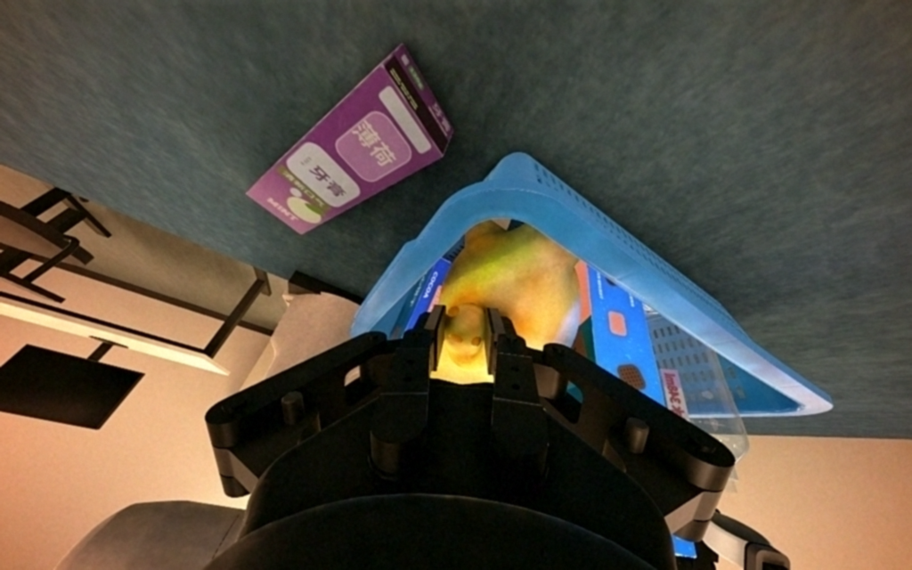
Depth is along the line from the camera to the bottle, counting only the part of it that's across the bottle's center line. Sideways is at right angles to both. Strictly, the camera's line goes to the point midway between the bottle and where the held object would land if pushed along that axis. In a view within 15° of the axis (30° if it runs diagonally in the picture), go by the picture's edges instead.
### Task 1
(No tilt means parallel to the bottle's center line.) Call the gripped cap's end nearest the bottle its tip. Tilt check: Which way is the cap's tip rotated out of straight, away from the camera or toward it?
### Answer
The tip is rotated 19° toward the camera.

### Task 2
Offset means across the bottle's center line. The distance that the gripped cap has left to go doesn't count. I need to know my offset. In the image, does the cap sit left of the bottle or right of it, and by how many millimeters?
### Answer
Right of it, 7.5 mm

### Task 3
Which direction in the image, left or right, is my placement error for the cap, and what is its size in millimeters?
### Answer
Right, 7.5 mm

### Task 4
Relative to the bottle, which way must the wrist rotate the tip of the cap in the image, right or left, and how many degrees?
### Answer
Left, 16 degrees

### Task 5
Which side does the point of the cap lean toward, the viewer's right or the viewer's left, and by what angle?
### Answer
The viewer's right, 16°
